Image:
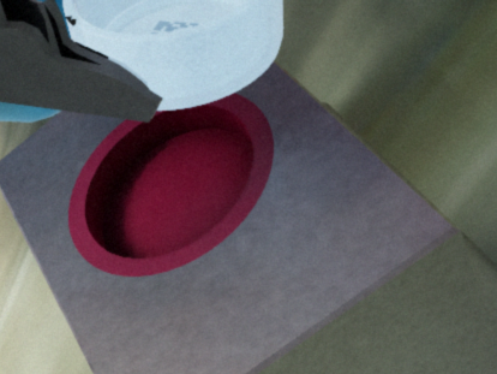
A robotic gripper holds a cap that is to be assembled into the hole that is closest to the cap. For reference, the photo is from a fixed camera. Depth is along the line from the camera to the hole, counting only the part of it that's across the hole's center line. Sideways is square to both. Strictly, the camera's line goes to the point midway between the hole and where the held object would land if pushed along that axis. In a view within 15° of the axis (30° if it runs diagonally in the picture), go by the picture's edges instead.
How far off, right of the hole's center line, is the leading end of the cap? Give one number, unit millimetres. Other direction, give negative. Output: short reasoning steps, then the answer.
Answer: Leading end at (180, 52), hole at (164, 178)
Gap along the axis ≈ 28.0 mm
Pushed straight in, it lands at (243, 161)
Its miss has a component of 75.8 px right
Scale that way ≈ 5.39 px/mm
Offset = 75.8 / 5.39 = 14.1 mm
So: 14.1
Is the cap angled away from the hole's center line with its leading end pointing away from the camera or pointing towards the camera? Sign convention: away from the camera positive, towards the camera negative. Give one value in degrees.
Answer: -1
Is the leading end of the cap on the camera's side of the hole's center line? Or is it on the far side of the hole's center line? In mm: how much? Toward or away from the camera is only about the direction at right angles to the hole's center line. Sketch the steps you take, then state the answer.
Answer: Leading end at (180, 52), hole at (164, 178)
Gap along the axis ≈ 28.0 mm
Pushed straight in, it lands at (243, 161)
Its miss has a component of 30.3 px towards the camera
Scale that way ≈ 3.66 px/mm
Offset = 30.3 / 3.66 = 8.3 mm
So: camera's side, 8.3 mm
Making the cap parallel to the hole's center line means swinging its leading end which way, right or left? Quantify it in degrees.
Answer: right, 19 deg
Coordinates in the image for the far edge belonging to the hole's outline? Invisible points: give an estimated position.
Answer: (134, 127)
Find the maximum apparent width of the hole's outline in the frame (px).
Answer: 189 px
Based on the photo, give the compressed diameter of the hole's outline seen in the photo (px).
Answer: 126 px
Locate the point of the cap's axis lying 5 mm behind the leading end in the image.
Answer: (176, 23)
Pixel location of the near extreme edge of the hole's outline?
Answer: (199, 237)
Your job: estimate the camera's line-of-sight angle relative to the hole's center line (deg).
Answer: 47 deg
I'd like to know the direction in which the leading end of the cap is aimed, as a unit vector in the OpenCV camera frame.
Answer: [0.20, 0.62, 0.76]
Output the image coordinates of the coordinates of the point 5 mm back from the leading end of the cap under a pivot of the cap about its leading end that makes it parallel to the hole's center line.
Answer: (166, 29)
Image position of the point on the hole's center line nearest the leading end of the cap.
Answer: (92, 79)
